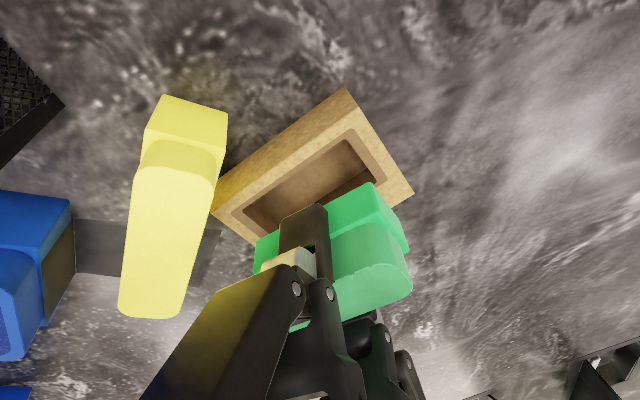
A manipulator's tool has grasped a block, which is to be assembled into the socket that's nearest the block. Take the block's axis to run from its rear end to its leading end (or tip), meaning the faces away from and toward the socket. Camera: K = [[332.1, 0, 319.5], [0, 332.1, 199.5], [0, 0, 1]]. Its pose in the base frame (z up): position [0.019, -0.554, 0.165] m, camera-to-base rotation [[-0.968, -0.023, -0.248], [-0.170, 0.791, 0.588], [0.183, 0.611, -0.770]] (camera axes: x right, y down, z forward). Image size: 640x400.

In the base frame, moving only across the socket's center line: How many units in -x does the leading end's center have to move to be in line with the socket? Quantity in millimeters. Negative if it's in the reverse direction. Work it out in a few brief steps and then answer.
Move right ≈ -3.3 mm, along [-0.93, -0.37, 0.00]
Move away from the camera ≈ -3.4 mm, along [-0.37, 0.93, 0.00]
x: -3.3 × -0.93 + -3.4 × -0.37 = 4.3 mm
Answer: -4.3
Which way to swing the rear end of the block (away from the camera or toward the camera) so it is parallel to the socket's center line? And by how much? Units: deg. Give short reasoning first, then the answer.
If it were straight, the block would be seen about 45° from end-on
It's seen about 49° from end-on
Its rear end leans 49 - 45 = 4° away from the camera, so its leading end points toward the camera
Answer: toward, 4°
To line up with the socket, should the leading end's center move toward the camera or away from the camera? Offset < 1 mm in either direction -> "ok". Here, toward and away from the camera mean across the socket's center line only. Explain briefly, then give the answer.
Leading end at [326, 231], socket at [310, 196]
Gap along the axis ≈ 25.4 mm
Pushed straight in, it lands at [317, 199]
Its miss has a component of 5.0 px away from the camera
Scale that way ≈ 1.45 px/mm
Offset = 5.0 / 1.45 = 3.4 mm
Answer: toward
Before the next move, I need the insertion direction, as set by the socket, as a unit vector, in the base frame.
[0.00, 0.00, -1.00]
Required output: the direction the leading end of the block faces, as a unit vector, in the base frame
[-0.09, -0.10, -0.99]
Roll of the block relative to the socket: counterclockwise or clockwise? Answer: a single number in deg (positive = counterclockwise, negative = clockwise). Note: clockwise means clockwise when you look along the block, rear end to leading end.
0
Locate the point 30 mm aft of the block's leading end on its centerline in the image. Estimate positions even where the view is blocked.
[333, 285]
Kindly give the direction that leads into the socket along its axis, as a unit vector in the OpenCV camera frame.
[-0.18, -0.61, 0.77]
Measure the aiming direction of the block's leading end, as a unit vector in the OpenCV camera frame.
[-0.08, -0.68, 0.73]
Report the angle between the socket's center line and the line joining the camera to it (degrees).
39°
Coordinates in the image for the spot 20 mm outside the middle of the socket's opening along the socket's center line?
[316, 220]
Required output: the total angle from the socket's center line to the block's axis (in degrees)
8°
